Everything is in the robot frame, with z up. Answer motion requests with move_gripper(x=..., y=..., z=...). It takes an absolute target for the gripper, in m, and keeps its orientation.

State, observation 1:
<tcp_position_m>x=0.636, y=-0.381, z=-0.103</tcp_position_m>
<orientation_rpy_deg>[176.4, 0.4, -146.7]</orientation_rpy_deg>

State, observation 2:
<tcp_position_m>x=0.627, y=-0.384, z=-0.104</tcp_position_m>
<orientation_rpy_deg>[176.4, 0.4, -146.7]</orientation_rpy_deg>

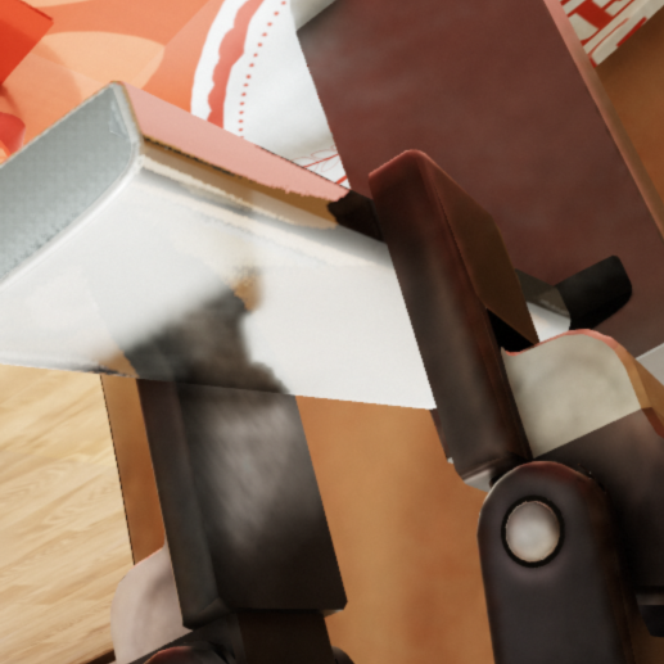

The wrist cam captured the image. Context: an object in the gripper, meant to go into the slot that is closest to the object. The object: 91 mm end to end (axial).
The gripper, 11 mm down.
move_gripper(x=0.627, y=-0.384, z=-0.115)
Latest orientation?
[176.4, 0.4, -146.7]
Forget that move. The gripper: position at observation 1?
x=0.636, y=-0.381, z=-0.103
